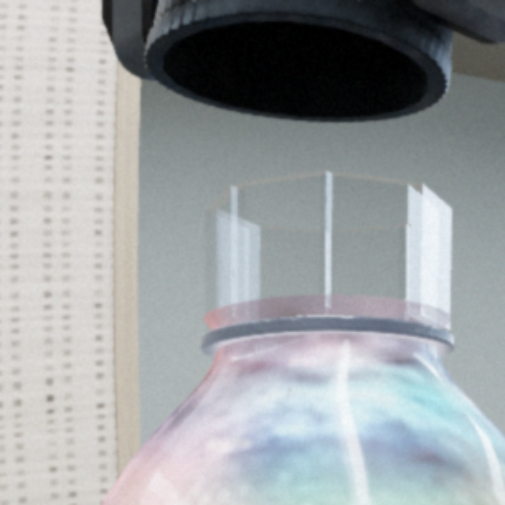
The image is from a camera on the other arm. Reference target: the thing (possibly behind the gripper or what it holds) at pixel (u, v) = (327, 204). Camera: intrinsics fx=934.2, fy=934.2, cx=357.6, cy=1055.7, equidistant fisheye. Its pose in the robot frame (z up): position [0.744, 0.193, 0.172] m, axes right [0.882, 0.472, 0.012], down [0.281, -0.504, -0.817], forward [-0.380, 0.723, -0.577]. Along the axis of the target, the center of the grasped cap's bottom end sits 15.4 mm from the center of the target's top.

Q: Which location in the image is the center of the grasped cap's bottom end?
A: (295, 74)

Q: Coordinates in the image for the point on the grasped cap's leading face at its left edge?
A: (145, 69)

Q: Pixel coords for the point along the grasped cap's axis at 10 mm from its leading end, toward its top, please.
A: (309, 3)

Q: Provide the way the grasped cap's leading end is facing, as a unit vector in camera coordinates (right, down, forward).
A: [-0.13, 0.81, 0.57]

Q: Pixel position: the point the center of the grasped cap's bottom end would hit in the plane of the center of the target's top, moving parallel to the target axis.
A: (293, 194)

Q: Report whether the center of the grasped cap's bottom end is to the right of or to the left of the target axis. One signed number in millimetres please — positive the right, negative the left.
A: -4

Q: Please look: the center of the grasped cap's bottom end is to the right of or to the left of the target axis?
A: left

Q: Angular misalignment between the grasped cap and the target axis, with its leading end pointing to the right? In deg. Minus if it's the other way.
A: -6.9

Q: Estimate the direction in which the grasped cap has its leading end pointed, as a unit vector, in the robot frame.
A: [-0.11, -0.06, -0.99]

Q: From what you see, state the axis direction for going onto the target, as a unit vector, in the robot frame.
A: [0.00, 0.00, -1.00]

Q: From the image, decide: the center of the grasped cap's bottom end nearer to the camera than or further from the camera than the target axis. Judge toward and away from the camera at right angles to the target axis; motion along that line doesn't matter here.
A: nearer

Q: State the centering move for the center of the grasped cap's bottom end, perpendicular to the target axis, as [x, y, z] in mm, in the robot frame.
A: [0.9, 5.4, 0.0]
